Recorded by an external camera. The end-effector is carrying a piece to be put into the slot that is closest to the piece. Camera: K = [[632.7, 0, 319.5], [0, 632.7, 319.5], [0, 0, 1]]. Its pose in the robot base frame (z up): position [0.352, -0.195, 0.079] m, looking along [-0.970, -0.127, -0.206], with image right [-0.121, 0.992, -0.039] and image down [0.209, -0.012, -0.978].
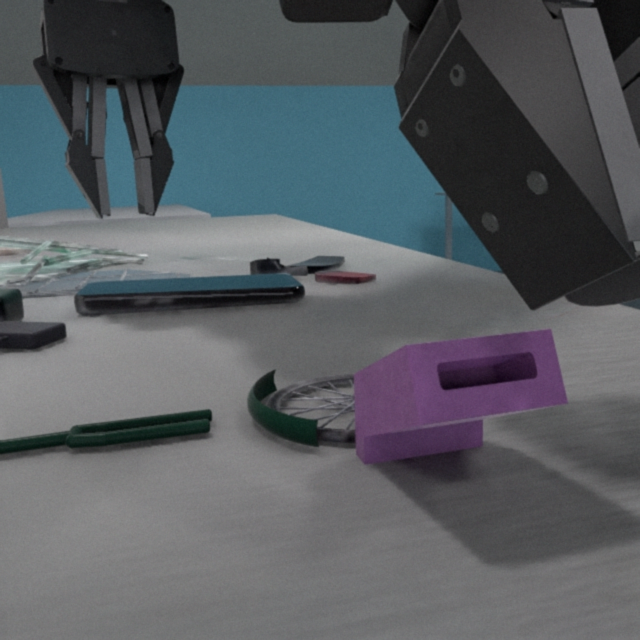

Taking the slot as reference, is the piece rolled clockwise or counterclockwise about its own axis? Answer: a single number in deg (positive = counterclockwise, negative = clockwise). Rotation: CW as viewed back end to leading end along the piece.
-4
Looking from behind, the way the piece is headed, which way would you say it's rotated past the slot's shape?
Clockwise.
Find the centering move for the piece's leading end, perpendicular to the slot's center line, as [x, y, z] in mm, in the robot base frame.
[5.0, -3.8, -6.9]
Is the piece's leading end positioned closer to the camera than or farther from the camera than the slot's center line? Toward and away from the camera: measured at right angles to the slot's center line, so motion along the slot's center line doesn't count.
farther
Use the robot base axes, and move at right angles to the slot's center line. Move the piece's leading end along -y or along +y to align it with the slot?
-y
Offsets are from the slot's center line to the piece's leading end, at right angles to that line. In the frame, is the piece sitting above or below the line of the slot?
Above
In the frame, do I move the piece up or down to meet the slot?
down
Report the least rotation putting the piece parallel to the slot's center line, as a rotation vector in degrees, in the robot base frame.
[-5, 11, 1]
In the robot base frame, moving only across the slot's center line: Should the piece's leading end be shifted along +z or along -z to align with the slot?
-z
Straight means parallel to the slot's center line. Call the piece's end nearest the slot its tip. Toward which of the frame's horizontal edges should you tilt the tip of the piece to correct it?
Toward the top edge
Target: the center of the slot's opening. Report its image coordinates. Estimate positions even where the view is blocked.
[488, 370]
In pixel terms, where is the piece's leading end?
[591, 299]
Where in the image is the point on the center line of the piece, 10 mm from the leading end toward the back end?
[623, 272]
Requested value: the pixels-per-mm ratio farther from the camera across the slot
3.8
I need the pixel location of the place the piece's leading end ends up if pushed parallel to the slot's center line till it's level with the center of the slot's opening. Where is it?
[502, 336]
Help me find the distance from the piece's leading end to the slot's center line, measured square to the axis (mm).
9.3 mm
